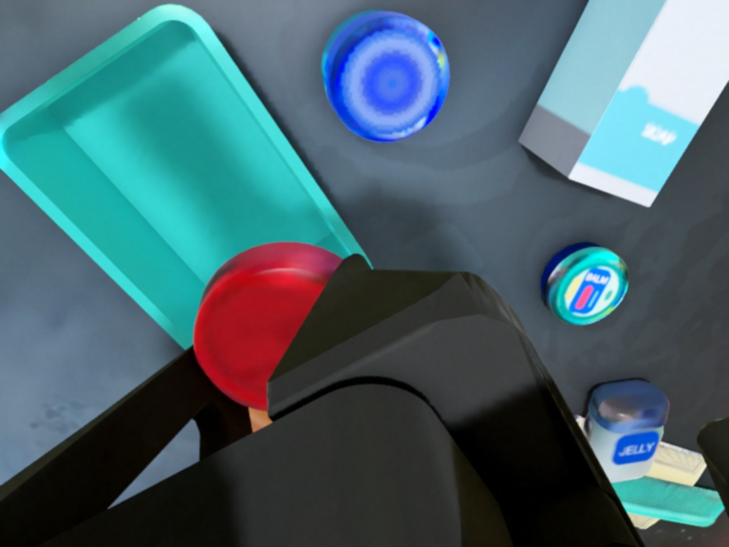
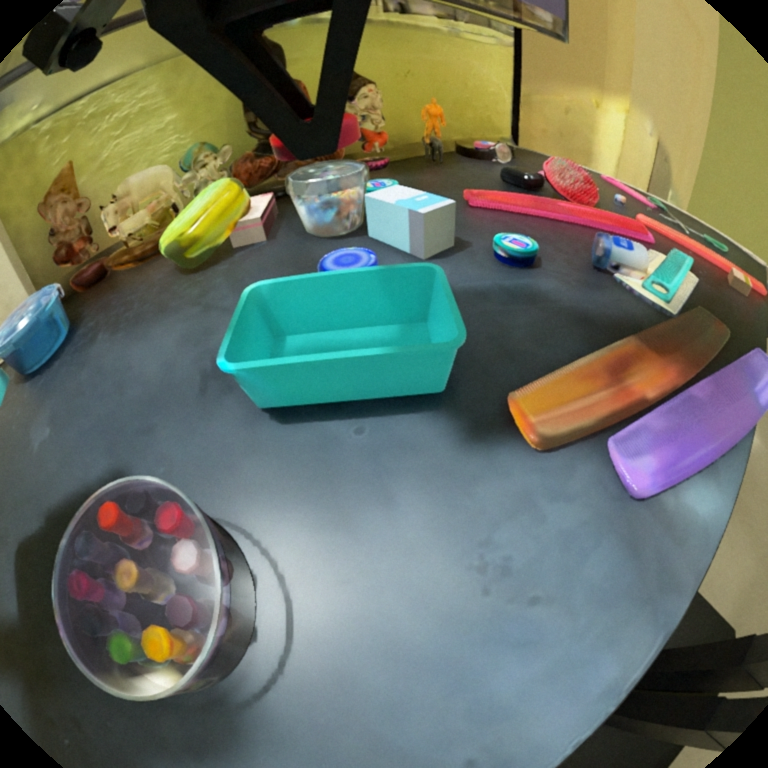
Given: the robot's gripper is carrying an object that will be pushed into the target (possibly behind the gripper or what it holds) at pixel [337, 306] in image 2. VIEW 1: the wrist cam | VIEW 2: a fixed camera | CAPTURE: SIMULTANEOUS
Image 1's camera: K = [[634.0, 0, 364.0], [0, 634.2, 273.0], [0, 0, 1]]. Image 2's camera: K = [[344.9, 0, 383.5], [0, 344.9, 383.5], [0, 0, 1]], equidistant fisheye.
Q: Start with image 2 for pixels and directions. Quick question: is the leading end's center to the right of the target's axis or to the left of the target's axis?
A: right
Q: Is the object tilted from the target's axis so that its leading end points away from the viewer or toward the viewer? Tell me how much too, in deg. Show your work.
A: If it were straight, the object would be seen about 82° from end-on
It's seen about 77° from end-on
Its back end leans 82 - 77 = 5° toward the viewer, so its leading end points away from the viewer
Final answer: away, 5 degrees
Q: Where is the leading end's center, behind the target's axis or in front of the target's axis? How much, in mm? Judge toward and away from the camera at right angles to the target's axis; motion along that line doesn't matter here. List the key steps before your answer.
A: Image 2: leading end at [317, 145], target at [337, 306]
Image 1: leading end at [287, 317], target at [204, 219]
Let g be the gap along the axis, d the offset away from image 2's camera, and s the offset to the right in image 2
s ≈ 3.4 mm
In image 2 it looks 68.7 mm out along the axis: 0.82 g + 0.58 d - 0.01 s = 68.7
In image 1 it looks 20.4 mm out along the axis: 0.42 g - 0.62 d + 0.66 s = 20.4
Solving: g = 70.7 mm, d = 18.6 mm
Final answer: behind, 18.6 mm
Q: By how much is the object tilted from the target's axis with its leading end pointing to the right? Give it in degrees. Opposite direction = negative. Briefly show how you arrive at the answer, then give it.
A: Leading end at [317, 145]
10 mm back along its center line: [312, 123]
If it were straight, that would be at [314, 122]
The difference has a component of 2.3 px to the left
At about 2.55 px/mm, that's 2.3 / 2.55 = 0.9 mm
Its back end leans asin(0.9 / 10) = 5° that way, so its leading end points to the right
Final answer: +5
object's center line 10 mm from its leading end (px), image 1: [287, 346]
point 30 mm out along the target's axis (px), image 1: [206, 267]
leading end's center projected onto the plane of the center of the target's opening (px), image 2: [340, 285]
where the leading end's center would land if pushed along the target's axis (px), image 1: [257, 187]
